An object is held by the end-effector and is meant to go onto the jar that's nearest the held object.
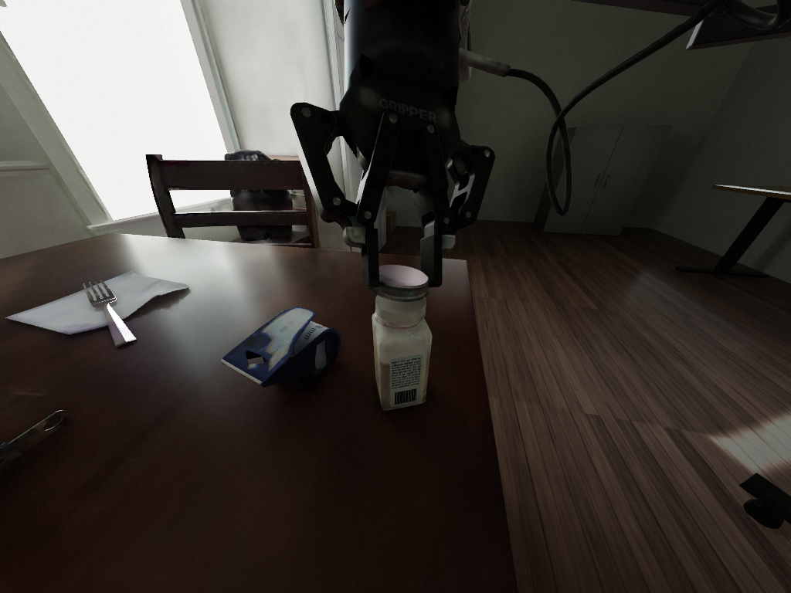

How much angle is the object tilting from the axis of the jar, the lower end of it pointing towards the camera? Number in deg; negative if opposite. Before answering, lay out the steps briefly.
If it were straight, the object would be seen about 61° from end-on
It's seen about 66° from end-on
Its upper end leans 66 - 61 = 5° farther from the camera, so its lower end points closer to the camera
=> 5

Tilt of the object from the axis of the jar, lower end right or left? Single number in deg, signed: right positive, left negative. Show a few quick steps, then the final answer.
Lower end at (398, 287)
10 mm back along its center line: (400, 275)
If it were straight, that would be at (398, 275)
The difference has a component of 1.8 px right
At about 1.39 px/mm, that's 1.8 / 1.39 = 1.3 mm
Its upper end leans asin(1.3 / 10) = 7° that way, so its lower end points left
=> -7

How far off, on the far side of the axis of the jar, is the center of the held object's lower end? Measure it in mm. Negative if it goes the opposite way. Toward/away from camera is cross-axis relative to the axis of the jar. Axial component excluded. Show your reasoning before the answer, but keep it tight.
Lower end at (398, 287), jar at (400, 299)
Gap along the axis ≈ 9.2 mm
Pushed straight on, it lands at (398, 298)
Its miss has a component of 0.5 px farther from the camera
Scale that way ≈ 0.69 px/mm
Offset = 0.5 / 0.69 = 0.7 mm
=> 0.7

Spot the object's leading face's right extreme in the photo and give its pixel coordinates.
(428, 291)

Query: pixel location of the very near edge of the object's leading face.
(398, 301)

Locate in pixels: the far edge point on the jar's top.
(400, 286)

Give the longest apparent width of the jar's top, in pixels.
51

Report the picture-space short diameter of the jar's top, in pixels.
27

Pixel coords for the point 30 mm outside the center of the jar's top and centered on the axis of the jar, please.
(401, 262)

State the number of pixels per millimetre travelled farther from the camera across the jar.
0.7
